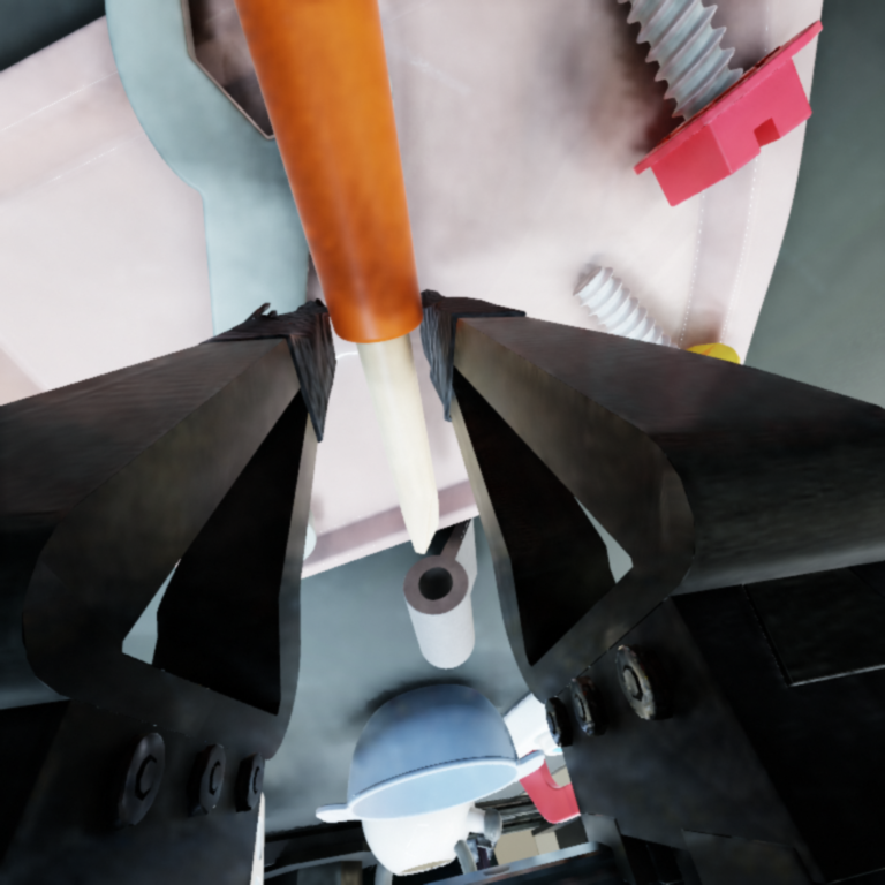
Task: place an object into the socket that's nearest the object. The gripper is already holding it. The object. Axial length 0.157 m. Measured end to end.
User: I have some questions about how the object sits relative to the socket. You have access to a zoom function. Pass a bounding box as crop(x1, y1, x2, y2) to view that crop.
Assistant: crop(310, 420, 550, 660)
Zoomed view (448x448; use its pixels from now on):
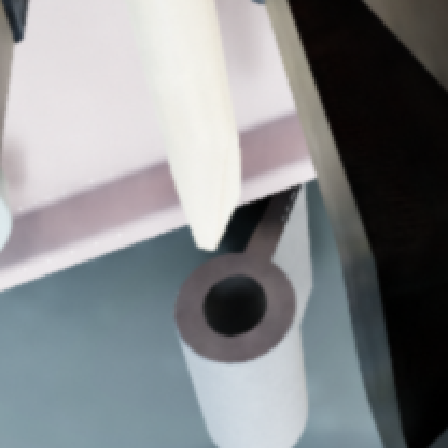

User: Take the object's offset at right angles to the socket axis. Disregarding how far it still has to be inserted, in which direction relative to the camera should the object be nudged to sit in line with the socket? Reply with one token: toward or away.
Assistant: toward

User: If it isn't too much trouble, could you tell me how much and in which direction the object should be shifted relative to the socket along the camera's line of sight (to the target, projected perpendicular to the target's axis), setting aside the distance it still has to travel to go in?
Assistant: 2.7 mm toward the camera

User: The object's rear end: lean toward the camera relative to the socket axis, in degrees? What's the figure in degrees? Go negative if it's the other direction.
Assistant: 1

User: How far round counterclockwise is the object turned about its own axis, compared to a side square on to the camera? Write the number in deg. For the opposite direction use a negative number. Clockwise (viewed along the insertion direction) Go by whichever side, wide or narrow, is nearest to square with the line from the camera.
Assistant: -33

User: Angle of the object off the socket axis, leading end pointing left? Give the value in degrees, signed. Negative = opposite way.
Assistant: -1
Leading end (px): (219, 222)
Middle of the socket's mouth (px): (235, 304)
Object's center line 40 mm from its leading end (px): (184, 62)
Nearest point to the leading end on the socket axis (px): (220, 233)
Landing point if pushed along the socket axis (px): (234, 292)
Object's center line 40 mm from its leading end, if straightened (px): (186, 59)
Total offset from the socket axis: 2.7 mm
